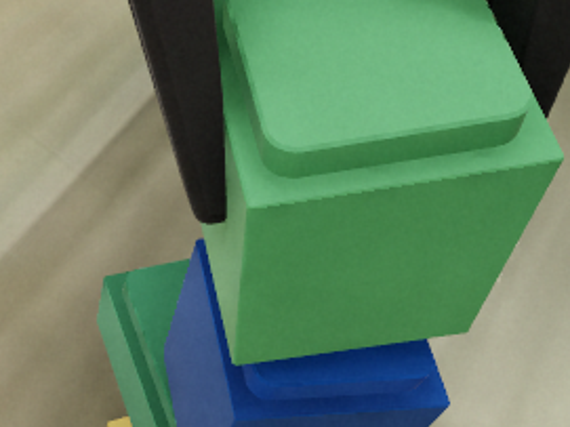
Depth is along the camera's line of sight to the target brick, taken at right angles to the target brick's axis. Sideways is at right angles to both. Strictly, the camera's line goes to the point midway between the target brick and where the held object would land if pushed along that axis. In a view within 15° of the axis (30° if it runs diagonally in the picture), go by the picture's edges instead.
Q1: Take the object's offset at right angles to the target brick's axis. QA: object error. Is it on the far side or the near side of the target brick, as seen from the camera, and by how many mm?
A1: Far side, 3.1 mm
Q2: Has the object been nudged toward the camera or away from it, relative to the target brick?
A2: Away from it
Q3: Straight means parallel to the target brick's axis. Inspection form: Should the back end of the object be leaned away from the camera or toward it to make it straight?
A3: The back end should be leaned 6° away from the camera.
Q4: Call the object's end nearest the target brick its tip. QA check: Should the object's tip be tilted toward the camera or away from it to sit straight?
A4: The tip should be tilted 6° toward the camera.
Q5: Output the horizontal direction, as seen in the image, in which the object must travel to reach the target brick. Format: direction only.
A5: right
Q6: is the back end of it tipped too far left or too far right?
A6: left
